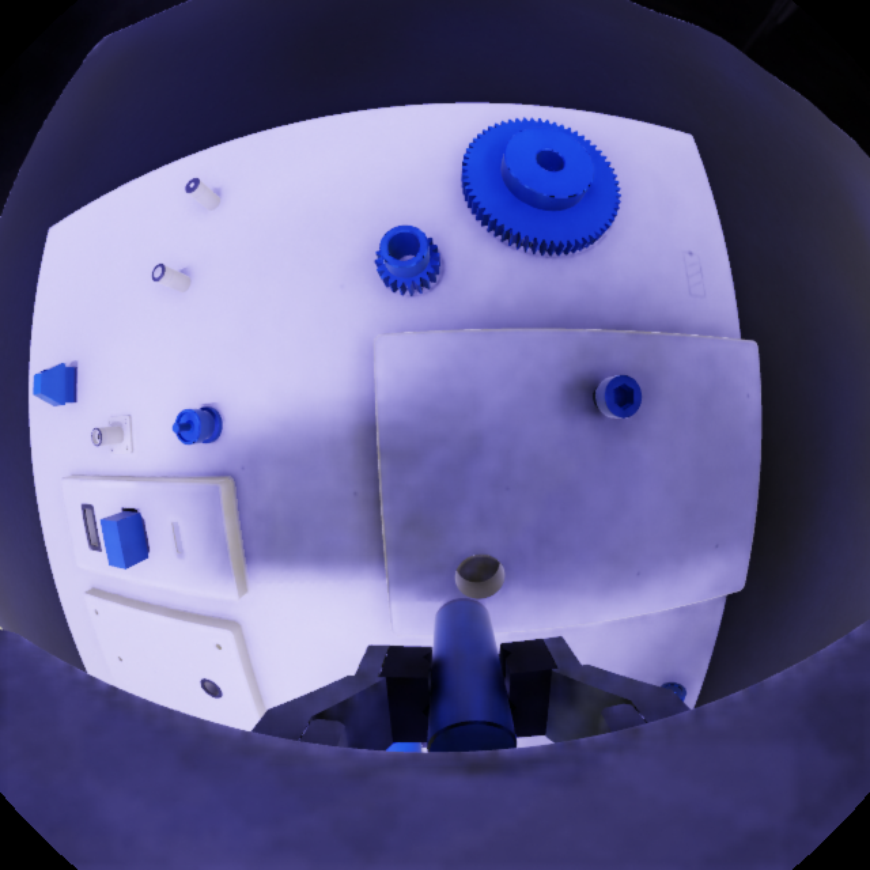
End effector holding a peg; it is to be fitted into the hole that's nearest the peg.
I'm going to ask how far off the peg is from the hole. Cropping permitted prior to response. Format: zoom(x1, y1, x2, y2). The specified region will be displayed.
zoom(290, 480, 580, 770)
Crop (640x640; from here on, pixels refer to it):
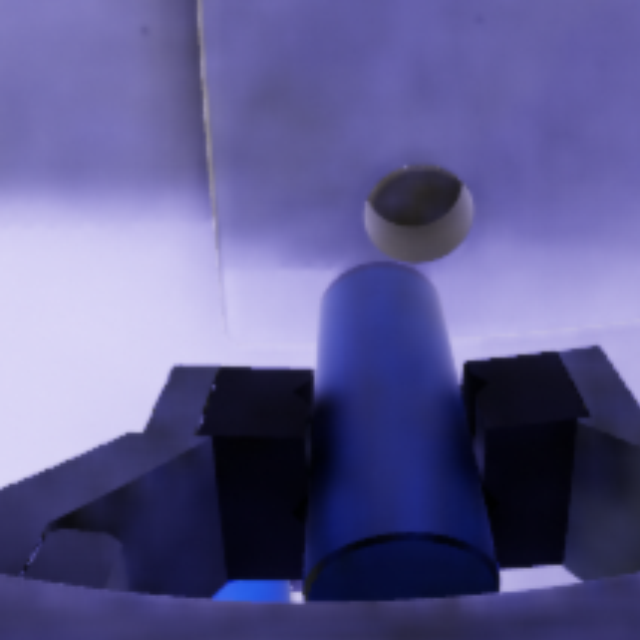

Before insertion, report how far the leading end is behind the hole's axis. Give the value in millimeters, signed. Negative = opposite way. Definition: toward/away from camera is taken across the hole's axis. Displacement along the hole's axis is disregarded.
3

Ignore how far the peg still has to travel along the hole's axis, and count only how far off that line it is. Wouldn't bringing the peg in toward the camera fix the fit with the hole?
Yes

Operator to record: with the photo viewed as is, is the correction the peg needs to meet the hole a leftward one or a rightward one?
Rightward

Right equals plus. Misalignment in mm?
-7 mm

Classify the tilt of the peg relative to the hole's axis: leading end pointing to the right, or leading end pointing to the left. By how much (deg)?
0°

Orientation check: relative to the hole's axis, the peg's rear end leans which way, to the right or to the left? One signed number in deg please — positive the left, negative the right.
0

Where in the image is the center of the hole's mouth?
(419, 215)

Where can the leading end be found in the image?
(380, 313)

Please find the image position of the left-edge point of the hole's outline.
(364, 222)

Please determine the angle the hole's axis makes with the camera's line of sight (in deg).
25°

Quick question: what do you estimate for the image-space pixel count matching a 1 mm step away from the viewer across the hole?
5.8

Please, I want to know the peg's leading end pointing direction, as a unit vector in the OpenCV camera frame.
[0.03, -0.05, 1.00]

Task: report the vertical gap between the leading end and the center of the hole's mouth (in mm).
23 mm

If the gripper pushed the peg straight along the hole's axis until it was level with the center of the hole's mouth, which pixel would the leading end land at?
(376, 239)

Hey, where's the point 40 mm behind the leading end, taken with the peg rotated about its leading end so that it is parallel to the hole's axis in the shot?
(391, 526)

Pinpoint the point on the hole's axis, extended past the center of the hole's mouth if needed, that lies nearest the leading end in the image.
(431, 286)
